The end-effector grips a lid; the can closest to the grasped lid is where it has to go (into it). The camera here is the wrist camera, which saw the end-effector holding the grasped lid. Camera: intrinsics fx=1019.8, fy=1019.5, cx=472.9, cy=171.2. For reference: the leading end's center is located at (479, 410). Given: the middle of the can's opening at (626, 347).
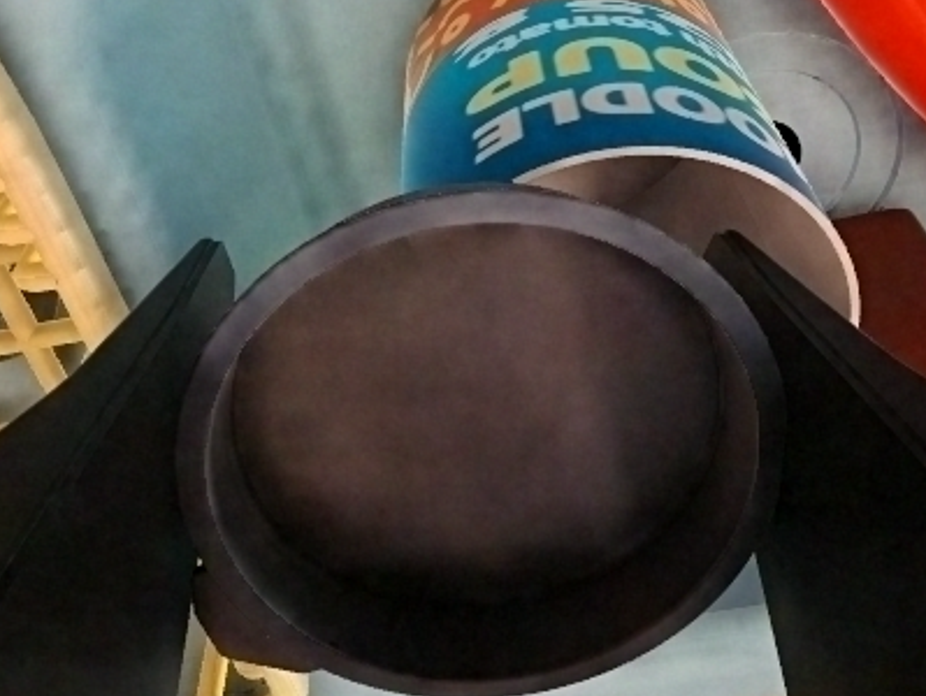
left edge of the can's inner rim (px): (404, 377)
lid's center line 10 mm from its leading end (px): (485, 465)
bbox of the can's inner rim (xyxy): [402, 154, 851, 501]
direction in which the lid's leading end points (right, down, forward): [-0.05, -0.38, 0.92]
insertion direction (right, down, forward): [-0.03, -0.52, 0.86]
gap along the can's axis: 15.0 mm
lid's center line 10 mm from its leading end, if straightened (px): (482, 475)
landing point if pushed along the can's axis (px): (475, 329)
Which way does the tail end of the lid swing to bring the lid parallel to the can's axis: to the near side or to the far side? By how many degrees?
far side, 9 degrees
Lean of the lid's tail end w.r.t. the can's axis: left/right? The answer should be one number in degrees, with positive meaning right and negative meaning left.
+3
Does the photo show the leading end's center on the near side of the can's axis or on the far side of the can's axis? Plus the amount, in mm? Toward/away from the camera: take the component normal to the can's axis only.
near side, 6.7 mm
